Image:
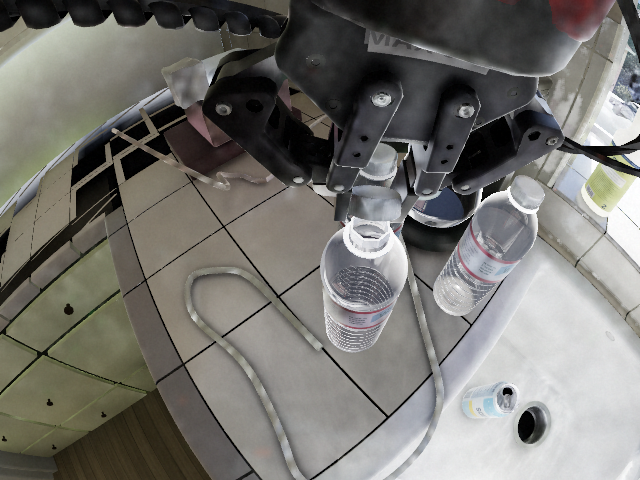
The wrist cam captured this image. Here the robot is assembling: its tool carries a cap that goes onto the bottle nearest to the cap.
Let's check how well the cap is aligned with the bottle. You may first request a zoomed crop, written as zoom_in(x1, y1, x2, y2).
zoom_in(330, 170, 430, 270)
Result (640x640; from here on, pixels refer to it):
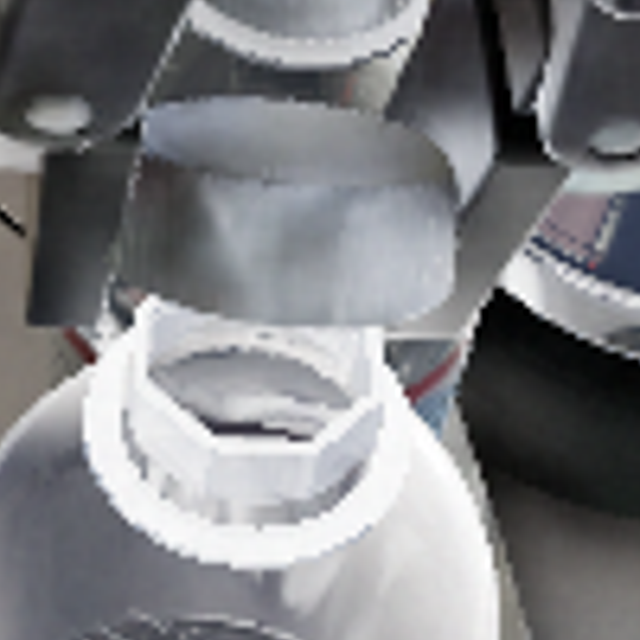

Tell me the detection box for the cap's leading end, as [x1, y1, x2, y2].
[104, 211, 449, 332]

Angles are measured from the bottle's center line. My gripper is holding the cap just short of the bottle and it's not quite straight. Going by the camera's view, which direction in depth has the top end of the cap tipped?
Away from the camera

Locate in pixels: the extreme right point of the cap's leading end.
x=450, y=286

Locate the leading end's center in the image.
x=277, y=266

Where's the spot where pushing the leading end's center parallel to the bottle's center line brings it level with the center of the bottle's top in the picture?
x=264, y=355

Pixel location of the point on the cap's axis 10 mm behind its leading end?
x=288, y=154

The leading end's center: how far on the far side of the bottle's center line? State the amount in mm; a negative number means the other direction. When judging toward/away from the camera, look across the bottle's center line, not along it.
-0.5

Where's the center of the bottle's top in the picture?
x=259, y=350

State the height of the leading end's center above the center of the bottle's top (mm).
12.1
